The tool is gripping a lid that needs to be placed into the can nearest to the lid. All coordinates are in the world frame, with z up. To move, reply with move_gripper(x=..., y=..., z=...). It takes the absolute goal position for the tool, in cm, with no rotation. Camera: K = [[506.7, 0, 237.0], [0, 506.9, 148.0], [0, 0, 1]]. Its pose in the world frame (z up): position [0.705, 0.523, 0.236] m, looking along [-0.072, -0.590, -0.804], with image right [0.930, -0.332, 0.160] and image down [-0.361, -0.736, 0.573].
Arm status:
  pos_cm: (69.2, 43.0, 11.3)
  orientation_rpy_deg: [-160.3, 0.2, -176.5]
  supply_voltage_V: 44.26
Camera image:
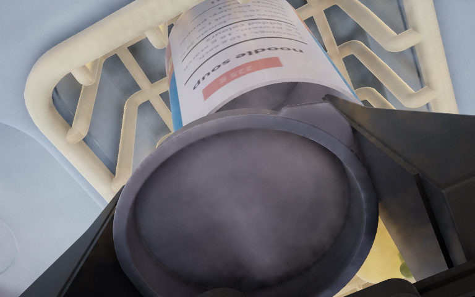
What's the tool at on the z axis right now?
11.3 cm
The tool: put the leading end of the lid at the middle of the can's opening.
move_gripper(x=70.5, y=42.2, z=9.4)
